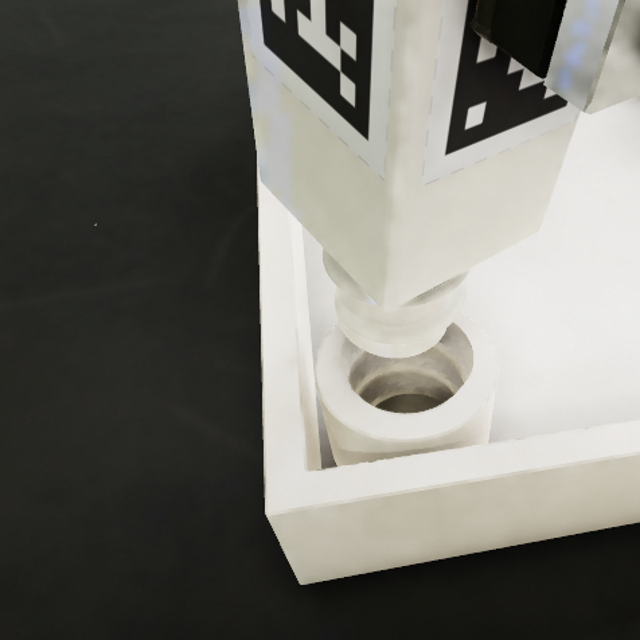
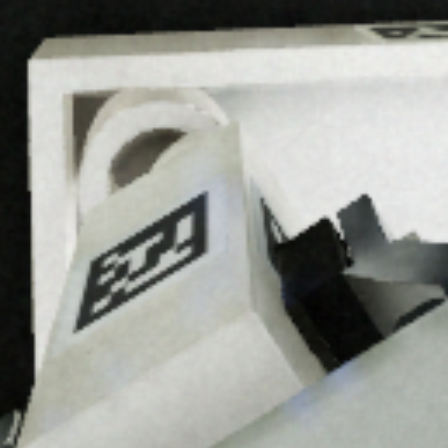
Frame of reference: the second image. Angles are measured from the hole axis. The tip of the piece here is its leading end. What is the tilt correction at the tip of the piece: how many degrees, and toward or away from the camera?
6° away from the camera
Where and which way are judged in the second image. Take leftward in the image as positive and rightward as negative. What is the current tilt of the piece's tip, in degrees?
-4°
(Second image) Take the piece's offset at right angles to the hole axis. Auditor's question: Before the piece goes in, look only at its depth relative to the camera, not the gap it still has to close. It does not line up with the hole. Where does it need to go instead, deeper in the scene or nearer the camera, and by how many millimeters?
Deeper in the scene, 0.8 mm
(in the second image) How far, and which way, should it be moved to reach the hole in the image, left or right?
7.9 mm left
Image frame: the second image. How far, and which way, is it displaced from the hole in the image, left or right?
7.9 mm right
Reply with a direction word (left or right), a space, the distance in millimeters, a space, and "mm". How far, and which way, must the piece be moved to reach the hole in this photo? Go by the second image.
left 7.9 mm
